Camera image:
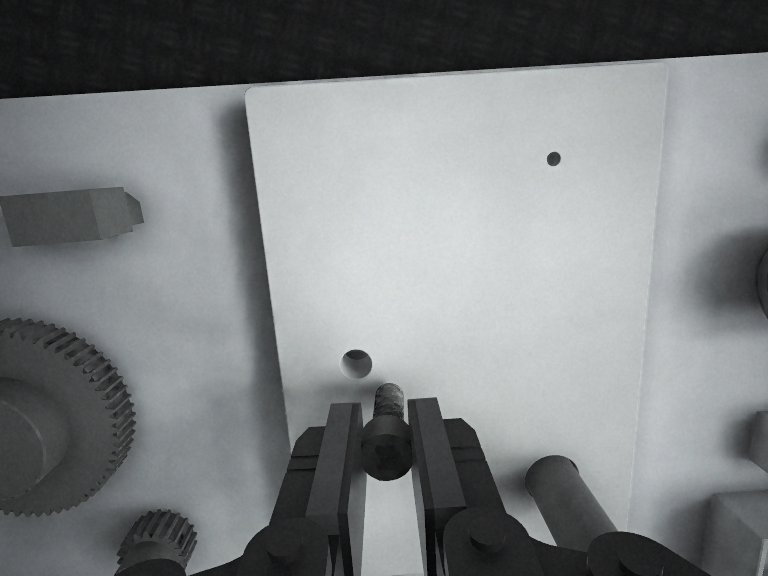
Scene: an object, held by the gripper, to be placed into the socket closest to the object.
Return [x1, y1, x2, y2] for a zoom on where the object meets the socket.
[310, 310, 480, 480]
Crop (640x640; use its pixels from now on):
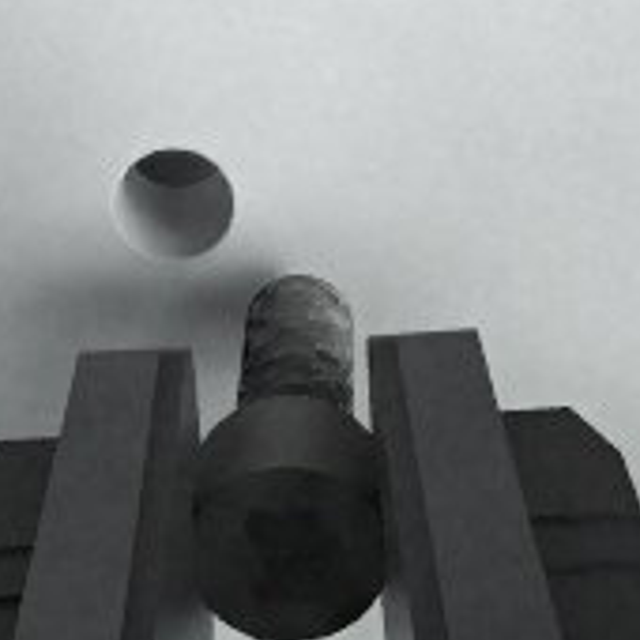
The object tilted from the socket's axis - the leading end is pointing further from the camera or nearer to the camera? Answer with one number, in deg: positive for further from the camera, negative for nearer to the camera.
-1
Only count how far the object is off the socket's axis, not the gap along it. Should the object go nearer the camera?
Yes
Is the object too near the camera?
No
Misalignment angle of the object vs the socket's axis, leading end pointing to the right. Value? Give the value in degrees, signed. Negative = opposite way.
4
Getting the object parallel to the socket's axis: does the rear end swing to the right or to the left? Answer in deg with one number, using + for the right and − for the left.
4
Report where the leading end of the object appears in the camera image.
(299, 321)
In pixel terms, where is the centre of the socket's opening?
(173, 205)
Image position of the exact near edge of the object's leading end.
(299, 272)
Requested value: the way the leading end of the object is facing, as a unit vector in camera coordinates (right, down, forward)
[0.04, -0.27, 0.96]
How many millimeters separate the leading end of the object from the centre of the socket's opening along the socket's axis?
4 mm
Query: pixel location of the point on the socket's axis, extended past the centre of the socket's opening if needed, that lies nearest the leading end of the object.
(171, 229)
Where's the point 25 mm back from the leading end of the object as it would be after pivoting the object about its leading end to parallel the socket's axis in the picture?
(318, 520)
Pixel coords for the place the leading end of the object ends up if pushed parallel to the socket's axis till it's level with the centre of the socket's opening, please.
(297, 295)
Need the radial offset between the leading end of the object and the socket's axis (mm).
12 mm
